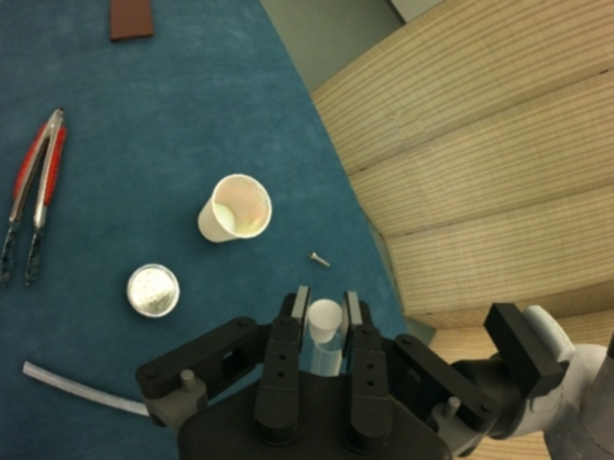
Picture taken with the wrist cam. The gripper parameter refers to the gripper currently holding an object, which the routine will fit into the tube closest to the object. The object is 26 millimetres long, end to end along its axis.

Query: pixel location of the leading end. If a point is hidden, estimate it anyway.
(321, 333)

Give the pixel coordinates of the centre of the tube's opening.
(329, 341)

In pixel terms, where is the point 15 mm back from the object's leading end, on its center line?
(323, 322)

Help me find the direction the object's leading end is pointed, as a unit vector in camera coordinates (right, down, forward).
[-0.05, 0.72, 0.69]

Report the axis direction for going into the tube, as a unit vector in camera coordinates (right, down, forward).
[-0.08, 0.93, 0.37]

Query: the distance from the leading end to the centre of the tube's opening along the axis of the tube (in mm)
6.1

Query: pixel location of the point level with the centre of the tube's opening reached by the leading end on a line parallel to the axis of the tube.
(320, 339)

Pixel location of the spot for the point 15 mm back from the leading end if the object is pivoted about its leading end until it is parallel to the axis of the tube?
(324, 315)

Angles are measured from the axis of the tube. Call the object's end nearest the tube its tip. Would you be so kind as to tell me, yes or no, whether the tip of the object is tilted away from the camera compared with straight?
Yes

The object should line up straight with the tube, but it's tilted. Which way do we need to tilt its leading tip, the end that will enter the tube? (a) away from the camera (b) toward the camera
b
